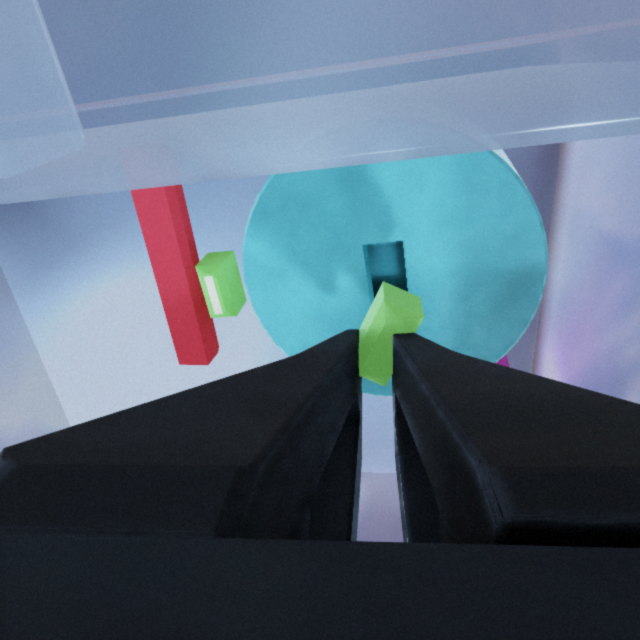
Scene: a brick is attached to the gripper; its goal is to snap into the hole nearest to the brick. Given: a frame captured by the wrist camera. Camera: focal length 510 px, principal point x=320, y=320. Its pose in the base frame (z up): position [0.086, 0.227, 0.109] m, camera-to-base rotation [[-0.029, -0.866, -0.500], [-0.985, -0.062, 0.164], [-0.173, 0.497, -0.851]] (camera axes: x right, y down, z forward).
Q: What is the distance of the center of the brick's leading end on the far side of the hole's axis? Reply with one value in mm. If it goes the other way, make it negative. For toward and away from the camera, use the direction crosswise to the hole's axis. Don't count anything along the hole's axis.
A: 3.7
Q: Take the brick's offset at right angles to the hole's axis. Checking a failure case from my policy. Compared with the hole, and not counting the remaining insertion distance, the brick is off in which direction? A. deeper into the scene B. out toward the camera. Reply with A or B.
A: A
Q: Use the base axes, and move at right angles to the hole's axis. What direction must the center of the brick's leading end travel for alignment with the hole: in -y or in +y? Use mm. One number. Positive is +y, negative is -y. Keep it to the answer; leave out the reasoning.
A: 0.4
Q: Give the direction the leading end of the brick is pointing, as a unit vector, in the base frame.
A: [-0.11, 0.08, -0.99]
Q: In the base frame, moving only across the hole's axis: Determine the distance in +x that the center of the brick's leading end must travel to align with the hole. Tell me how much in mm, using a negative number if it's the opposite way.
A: 3.7
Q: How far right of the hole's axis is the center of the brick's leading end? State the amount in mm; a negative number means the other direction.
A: 0.7
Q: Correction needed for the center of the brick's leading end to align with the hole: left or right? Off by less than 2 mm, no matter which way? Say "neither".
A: neither
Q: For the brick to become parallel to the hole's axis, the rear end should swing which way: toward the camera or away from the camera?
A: away
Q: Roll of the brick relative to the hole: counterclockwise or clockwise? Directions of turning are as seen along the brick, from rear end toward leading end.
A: clockwise
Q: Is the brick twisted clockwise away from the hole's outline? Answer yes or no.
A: Yes
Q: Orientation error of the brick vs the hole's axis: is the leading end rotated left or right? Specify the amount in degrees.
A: 4° left
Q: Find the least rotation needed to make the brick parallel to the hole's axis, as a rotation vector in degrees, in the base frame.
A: [-4, -6, 0]
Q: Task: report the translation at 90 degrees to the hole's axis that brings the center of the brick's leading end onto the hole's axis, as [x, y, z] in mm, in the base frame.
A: [3.7, 0.4, 0.0]
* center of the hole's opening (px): x=386, y=278
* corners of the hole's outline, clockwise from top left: x=362, y=244, x=402, y=240, x=409, y=310, x=371, y=313
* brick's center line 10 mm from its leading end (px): x=384, y=345
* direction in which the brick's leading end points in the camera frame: [0.10, -0.40, 0.91]
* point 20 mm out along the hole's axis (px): x=380, y=324
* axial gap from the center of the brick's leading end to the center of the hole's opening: 13.2 mm
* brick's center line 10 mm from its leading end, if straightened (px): x=380, y=350
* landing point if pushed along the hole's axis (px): x=387, y=293
